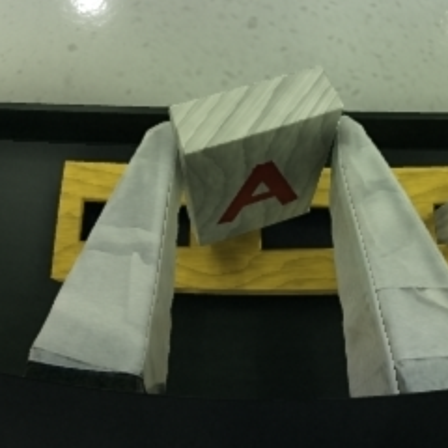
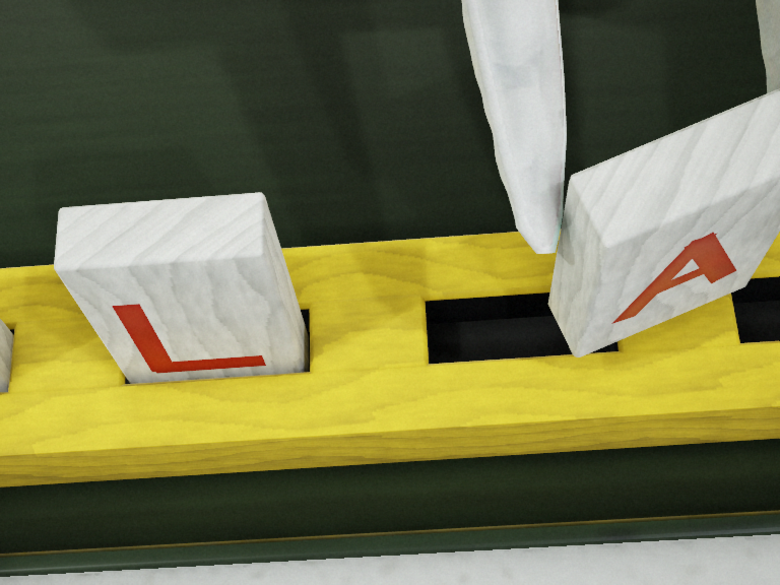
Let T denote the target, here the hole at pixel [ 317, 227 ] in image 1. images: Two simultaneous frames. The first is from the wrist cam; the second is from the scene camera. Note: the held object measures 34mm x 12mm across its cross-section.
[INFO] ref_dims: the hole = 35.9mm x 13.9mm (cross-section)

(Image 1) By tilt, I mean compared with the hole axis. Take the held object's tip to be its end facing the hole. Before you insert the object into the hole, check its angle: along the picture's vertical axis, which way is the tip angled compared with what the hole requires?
Down
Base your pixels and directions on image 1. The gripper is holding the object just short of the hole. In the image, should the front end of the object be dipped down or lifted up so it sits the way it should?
up
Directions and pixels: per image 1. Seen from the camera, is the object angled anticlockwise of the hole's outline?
Yes
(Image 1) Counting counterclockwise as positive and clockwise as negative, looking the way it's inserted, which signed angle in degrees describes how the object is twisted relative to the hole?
20°
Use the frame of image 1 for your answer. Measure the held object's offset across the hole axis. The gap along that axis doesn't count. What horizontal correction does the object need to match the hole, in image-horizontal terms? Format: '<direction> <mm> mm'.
right 22 mm
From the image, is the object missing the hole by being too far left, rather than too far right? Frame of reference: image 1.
Yes
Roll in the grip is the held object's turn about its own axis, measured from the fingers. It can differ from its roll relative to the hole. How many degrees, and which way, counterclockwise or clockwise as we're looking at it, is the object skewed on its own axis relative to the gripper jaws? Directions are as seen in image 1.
20 degrees counterclockwise
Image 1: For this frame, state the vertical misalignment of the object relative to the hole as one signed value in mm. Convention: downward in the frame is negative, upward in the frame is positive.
+2 mm
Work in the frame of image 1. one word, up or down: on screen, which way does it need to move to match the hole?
down
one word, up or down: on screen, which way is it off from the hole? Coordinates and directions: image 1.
up
